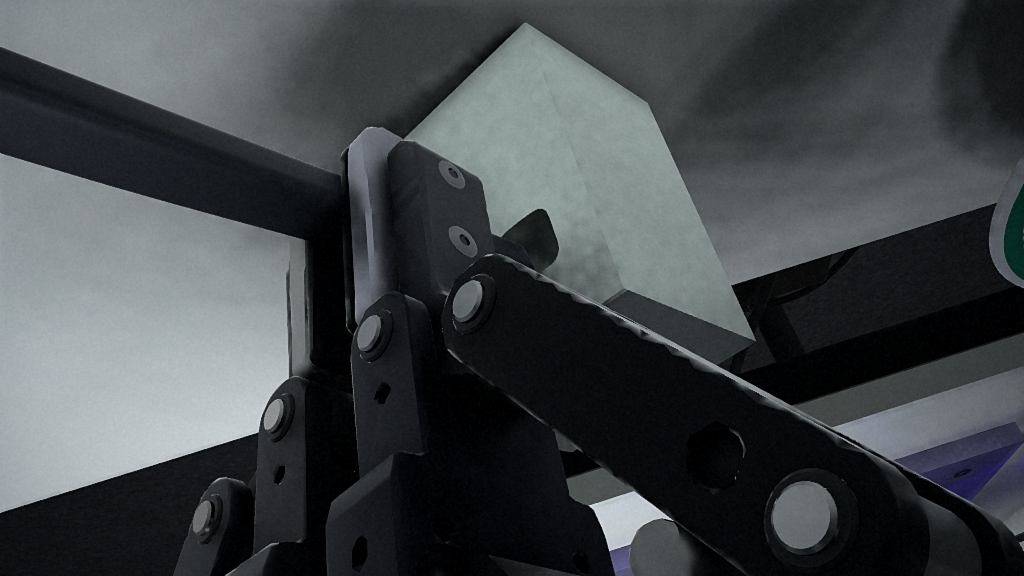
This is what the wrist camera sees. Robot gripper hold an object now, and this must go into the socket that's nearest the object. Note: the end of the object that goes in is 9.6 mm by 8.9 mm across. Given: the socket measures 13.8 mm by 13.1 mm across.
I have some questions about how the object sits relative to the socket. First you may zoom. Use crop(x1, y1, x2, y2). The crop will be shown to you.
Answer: crop(450, 170, 650, 370)
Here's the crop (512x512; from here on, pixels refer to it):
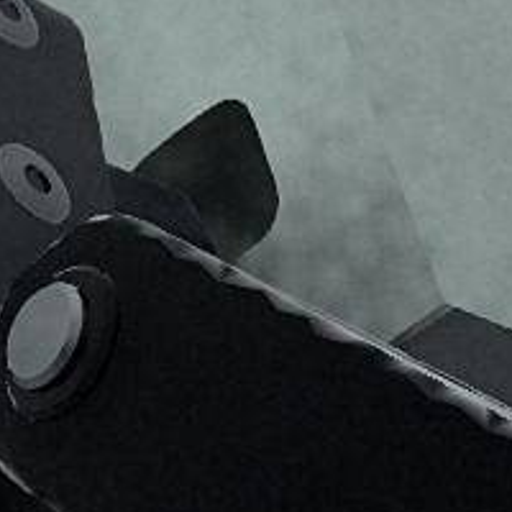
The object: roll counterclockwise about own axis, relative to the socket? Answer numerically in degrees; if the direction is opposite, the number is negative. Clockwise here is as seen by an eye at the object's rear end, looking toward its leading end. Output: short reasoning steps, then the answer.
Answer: Across its leading end, its midline runs from (130, 301) to (207, 220)
Matched to the socket, that would run from (127, 294) to (210, 228)
So it's rolled about 9° counterclockwise
Answer: 9
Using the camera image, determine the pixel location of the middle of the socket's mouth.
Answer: (198, 199)
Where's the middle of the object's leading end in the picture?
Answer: (168, 261)
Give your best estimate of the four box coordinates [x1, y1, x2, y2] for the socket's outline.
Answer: [123, 99, 277, 302]
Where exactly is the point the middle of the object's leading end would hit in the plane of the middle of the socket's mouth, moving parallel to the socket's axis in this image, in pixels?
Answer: (179, 265)
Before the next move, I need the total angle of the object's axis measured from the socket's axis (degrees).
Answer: 2°
